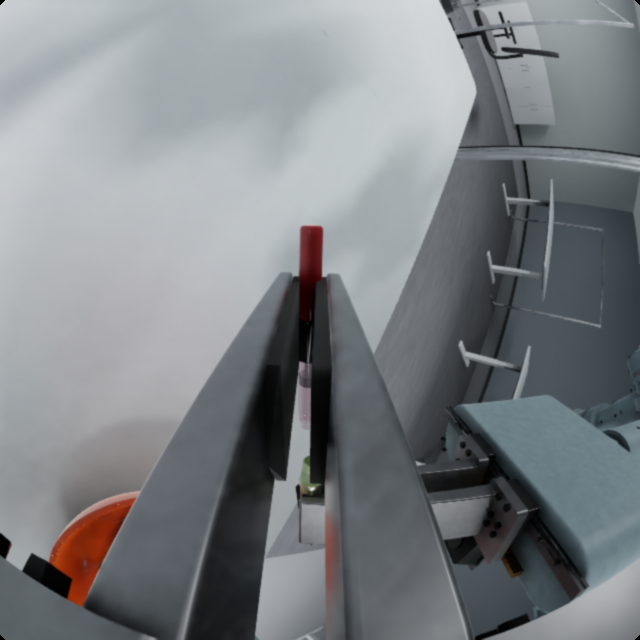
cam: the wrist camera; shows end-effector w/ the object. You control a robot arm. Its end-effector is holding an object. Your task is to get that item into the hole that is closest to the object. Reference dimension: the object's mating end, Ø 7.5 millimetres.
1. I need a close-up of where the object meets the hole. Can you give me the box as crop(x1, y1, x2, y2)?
crop(240, 330, 410, 500)
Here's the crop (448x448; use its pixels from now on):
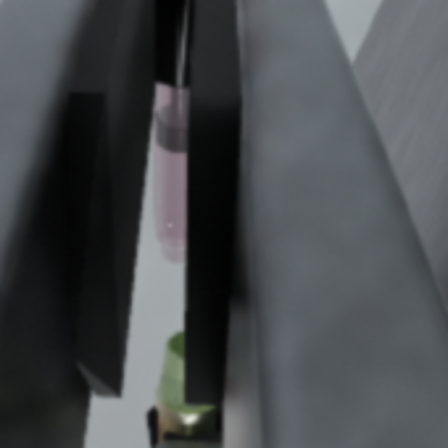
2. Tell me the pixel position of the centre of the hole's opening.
[191, 344]
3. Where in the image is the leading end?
[179, 250]
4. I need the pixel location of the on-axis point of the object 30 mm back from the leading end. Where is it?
[181, 68]
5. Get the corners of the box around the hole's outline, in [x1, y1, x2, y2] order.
[169, 331, 214, 358]
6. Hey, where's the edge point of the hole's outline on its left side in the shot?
[168, 343]
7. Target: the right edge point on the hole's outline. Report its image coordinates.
[214, 345]
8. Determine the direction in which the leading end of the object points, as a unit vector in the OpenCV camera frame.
[-0.03, 0.92, 0.40]
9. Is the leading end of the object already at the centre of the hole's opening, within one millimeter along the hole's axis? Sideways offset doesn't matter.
No
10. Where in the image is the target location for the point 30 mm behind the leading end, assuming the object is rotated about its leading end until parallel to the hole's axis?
[188, 49]
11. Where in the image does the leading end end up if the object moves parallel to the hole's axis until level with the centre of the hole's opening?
[174, 361]
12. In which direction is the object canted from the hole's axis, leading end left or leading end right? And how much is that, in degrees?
Right, 1.3°
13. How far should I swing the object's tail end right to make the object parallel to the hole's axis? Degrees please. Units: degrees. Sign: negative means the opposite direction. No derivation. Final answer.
1.3
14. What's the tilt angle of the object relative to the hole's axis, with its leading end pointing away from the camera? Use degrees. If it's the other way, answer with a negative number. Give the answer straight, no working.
11.5
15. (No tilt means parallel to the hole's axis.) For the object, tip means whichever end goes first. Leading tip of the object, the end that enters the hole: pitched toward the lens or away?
Away
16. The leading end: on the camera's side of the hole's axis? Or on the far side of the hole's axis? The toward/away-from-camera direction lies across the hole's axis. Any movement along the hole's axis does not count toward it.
Camera's side
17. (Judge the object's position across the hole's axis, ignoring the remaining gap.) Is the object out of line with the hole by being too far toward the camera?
Yes
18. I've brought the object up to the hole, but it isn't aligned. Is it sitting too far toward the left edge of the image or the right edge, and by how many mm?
The left edge, 2.5 mm
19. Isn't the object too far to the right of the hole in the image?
No
